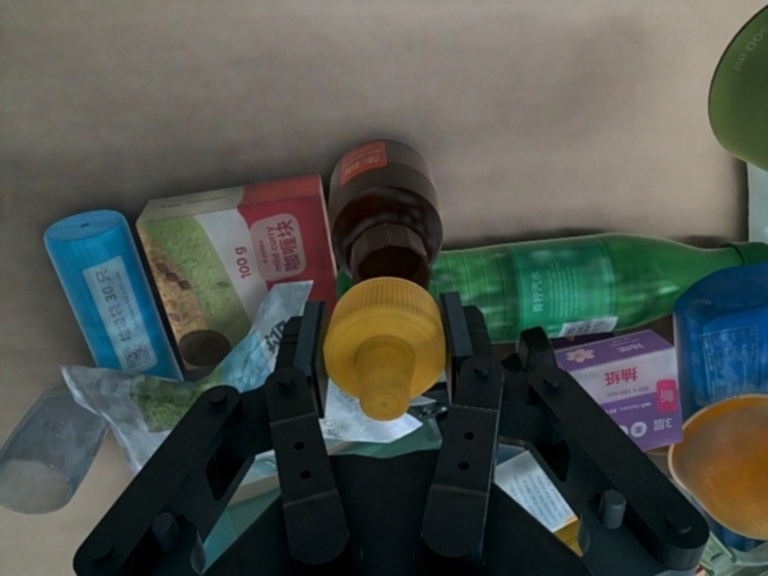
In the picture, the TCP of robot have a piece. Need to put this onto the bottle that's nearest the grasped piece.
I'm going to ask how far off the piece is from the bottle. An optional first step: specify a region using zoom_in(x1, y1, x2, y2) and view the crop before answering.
zoom_in(180, 70, 540, 430)
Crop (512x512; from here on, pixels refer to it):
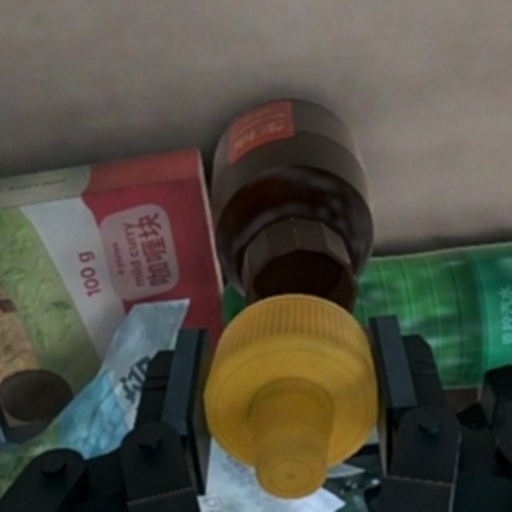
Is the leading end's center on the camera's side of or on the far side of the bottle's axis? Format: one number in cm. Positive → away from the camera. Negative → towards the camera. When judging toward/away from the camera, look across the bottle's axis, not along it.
-1.25
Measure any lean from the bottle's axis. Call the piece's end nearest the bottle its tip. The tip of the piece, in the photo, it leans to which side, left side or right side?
right
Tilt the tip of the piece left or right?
Left
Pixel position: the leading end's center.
(293, 357)
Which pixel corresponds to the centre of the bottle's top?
(302, 295)
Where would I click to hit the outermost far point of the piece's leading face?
(305, 416)
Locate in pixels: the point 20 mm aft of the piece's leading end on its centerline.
(295, 407)
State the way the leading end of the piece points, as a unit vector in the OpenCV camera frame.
[-0.02, -0.53, 0.85]
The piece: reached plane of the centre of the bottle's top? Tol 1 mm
no
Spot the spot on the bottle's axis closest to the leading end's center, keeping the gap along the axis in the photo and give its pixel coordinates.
(322, 392)
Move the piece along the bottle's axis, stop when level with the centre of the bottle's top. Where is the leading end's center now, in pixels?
(277, 264)
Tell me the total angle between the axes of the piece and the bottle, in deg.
4
